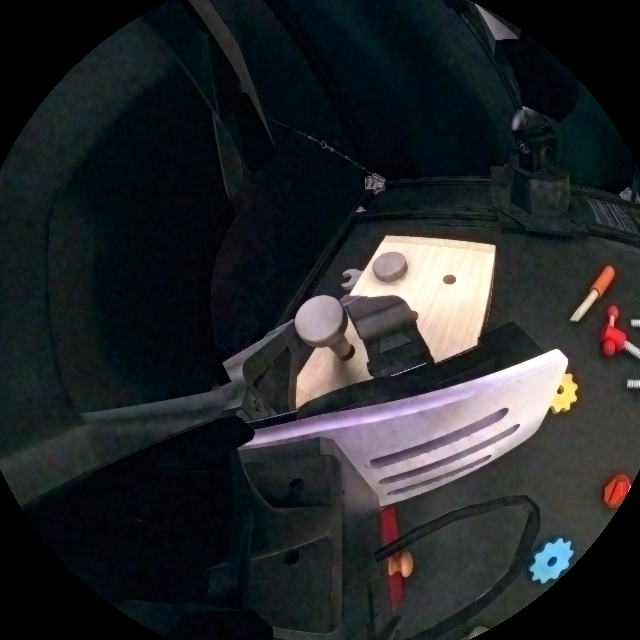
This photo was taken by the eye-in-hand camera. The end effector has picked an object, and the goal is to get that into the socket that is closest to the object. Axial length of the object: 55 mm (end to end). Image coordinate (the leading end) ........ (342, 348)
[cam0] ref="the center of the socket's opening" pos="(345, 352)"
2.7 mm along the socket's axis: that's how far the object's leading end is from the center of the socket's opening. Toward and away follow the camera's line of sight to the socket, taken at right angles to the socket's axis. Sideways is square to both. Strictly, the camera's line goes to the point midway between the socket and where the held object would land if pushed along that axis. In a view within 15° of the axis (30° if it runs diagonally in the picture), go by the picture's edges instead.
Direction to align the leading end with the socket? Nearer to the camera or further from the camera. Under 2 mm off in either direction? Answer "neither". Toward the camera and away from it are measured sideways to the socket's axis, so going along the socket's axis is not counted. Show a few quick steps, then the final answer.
Leading end at (342, 348), socket at (345, 352)
Gap along the axis ≈ 2.7 mm
Pushed straight in, it lands at (343, 349)
Its miss has a component of 3.3 px further from the camera
Scale that way ≈ 0.97 px/mm
Offset = 3.3 / 0.97 = 3.4 mm
So: nearer
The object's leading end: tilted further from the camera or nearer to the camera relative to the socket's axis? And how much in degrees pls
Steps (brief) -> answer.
If it were straight, the object would be seen about 38° from end-on
It's seen about 27° from end-on
Its top leans 38 - 27 = 11° nearer to the camera, so its leading end points further from the camera
So: further, 11 degrees
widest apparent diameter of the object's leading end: 18 px
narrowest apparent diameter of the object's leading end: 16 px
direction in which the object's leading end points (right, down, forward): [0.35, 0.46, 0.82]
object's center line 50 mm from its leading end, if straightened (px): (314, 311)
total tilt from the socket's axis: 11 degrees
